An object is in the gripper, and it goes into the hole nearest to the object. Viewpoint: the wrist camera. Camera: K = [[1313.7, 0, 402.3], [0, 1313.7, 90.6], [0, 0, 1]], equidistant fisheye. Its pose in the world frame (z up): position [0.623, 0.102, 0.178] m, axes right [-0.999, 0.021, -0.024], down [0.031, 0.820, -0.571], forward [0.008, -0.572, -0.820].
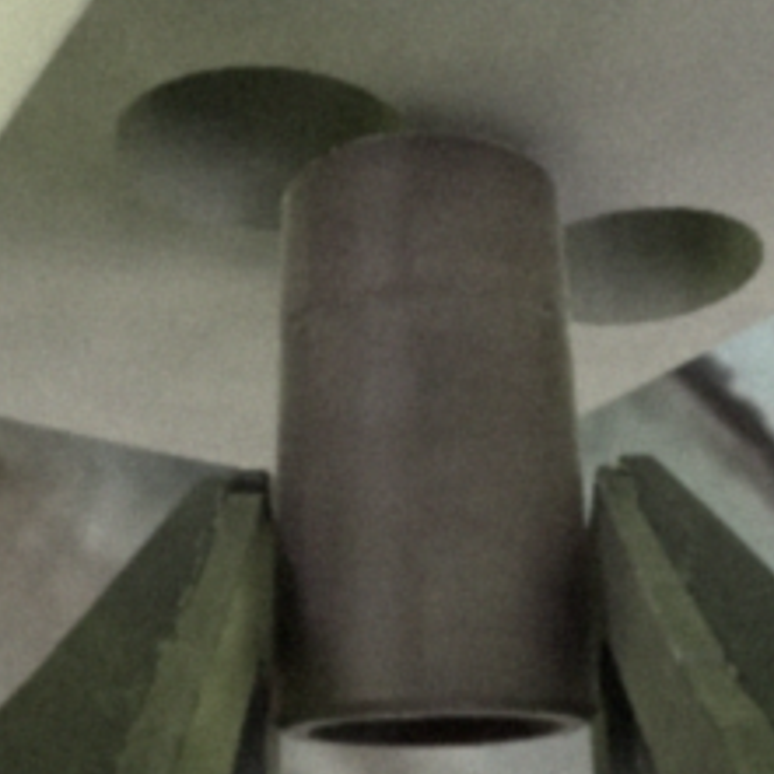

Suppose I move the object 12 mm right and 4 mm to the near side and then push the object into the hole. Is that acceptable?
Not yet. That move goes the wrong way. Move the object 12 mm left and 4 mm to the near side. Then slide it straight in.

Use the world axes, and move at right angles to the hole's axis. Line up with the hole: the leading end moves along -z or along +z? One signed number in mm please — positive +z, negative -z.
+5

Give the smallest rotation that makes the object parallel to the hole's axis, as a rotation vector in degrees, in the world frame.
[0, 0, 0]

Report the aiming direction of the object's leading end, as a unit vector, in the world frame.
[0.00, -1.00, 0.00]

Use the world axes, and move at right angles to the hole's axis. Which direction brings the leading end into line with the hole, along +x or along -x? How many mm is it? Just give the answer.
+x, 12 mm

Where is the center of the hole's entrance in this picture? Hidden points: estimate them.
x=264, y=156

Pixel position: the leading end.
x=420, y=198

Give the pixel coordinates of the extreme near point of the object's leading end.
x=428, y=121

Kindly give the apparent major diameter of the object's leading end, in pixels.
275 px

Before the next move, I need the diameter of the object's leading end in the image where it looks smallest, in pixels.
140 px

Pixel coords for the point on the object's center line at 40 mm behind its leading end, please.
x=434, y=699

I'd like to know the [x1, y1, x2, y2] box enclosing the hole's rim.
[110, 65, 418, 230]

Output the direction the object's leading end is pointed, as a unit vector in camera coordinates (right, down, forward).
[-0.02, -0.82, 0.58]

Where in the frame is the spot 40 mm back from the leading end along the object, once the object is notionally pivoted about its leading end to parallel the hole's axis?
x=436, y=699

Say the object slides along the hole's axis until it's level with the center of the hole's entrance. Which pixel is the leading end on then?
x=420, y=185

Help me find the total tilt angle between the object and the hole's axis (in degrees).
0°
